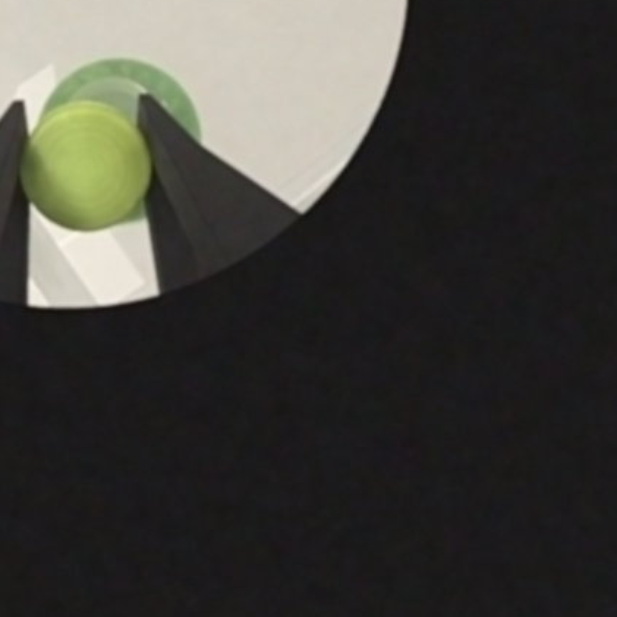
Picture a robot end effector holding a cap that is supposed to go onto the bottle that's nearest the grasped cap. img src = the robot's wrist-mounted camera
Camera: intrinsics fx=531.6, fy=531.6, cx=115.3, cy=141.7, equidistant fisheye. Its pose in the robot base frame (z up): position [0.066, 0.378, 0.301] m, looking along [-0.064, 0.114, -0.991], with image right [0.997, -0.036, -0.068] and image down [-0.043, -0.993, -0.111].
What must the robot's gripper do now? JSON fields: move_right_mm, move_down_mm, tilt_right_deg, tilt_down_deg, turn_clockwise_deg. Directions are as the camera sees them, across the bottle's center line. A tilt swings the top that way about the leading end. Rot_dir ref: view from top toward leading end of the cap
{"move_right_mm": 4.1, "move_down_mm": -13.5, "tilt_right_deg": -8, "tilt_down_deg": -11, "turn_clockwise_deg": 0}
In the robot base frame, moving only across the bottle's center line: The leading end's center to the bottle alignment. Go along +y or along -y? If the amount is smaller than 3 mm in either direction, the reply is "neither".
+y
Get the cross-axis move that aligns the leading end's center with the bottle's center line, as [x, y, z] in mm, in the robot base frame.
[4.5, 13.4, 0.0]
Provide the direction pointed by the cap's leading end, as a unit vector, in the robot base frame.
[-0.12, 0.19, -0.97]
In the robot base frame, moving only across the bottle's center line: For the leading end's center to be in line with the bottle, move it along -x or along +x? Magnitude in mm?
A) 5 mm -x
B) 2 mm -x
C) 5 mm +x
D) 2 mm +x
C
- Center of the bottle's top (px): (108, 120)
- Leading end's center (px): (85, 163)
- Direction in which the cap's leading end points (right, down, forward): [-0.06, -0.08, 0.99]
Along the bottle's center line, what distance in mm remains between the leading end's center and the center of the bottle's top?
Can't tell exactly from nearly end-on: about 14 to 30 mm. A look from the side would help.
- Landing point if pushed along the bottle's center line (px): (93, 168)
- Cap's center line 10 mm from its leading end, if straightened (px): (79, 160)
